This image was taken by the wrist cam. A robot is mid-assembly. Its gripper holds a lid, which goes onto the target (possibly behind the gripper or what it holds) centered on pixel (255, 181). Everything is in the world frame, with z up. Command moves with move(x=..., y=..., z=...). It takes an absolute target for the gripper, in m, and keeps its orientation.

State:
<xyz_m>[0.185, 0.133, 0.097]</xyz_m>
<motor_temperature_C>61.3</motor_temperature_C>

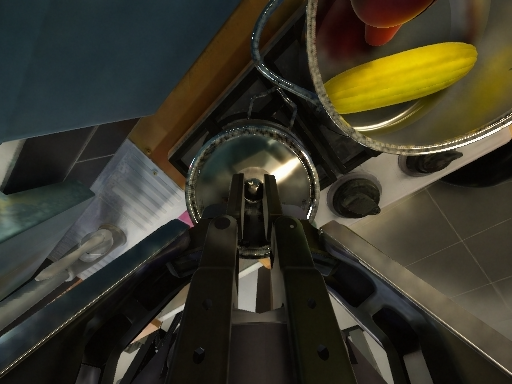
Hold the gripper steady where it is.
move(x=0.185, y=0.133, z=0.097)
